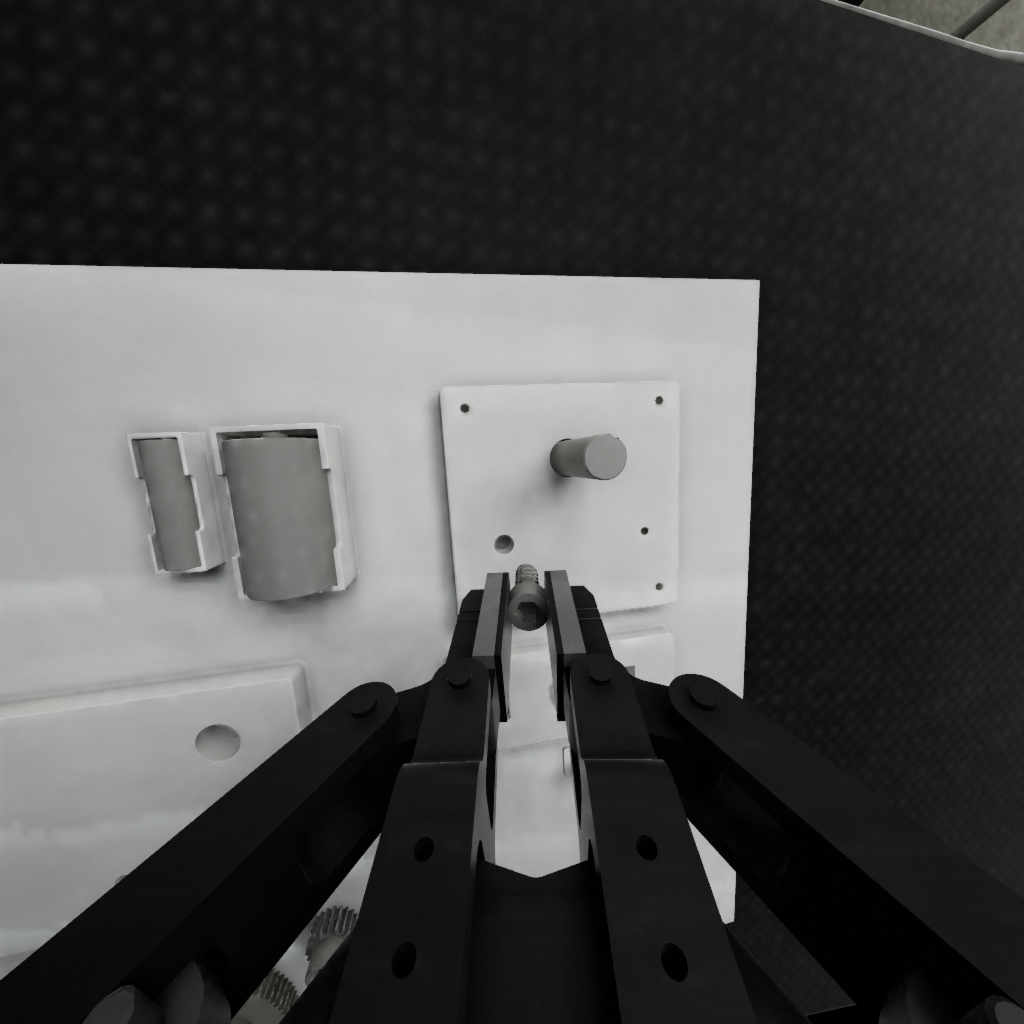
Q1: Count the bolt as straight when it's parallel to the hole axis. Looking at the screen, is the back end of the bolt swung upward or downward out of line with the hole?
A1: downward
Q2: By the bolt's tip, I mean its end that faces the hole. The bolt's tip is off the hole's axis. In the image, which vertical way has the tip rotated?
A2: Up
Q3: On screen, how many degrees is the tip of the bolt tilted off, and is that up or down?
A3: 6°, up
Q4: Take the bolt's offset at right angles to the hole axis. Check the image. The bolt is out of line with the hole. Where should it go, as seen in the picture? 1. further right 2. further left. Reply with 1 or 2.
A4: 2
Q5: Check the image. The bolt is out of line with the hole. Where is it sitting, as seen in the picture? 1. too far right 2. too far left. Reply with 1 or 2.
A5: 1
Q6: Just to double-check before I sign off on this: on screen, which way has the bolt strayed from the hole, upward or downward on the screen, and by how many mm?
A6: Downward, 4 mm
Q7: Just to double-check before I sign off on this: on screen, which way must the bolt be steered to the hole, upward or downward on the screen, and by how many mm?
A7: Upward, 4 mm
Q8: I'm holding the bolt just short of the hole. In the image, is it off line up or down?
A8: down
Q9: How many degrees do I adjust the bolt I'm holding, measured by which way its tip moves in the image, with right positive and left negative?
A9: -10°
